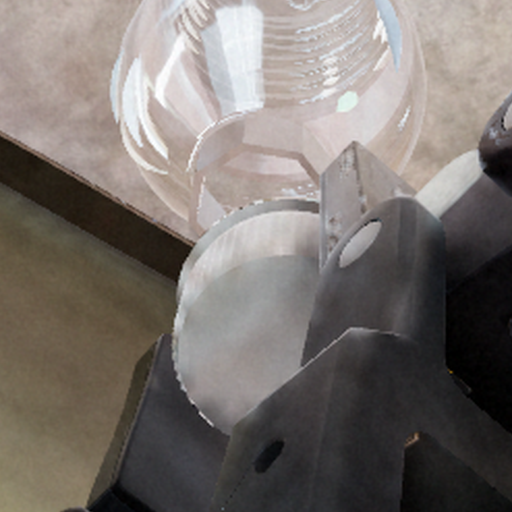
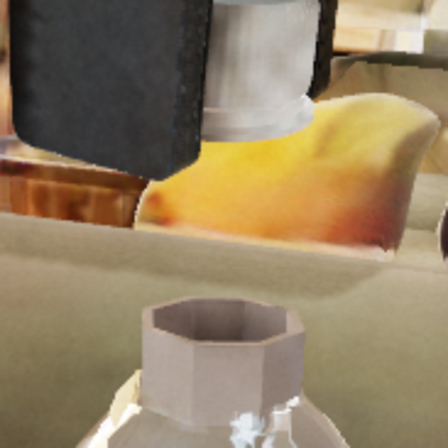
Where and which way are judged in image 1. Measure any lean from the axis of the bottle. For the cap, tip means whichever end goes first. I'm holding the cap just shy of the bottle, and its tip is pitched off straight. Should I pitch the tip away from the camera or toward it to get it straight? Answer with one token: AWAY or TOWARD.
TOWARD

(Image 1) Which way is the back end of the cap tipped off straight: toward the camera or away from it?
The back end is tipped toward the camera.

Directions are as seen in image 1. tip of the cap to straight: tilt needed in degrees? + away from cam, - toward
-12°

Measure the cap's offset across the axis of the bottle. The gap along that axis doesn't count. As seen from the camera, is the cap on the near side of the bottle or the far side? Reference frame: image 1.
near

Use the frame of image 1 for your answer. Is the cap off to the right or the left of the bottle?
It's off to the right.

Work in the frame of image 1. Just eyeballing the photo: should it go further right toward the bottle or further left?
It should go further left.

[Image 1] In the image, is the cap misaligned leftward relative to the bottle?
No
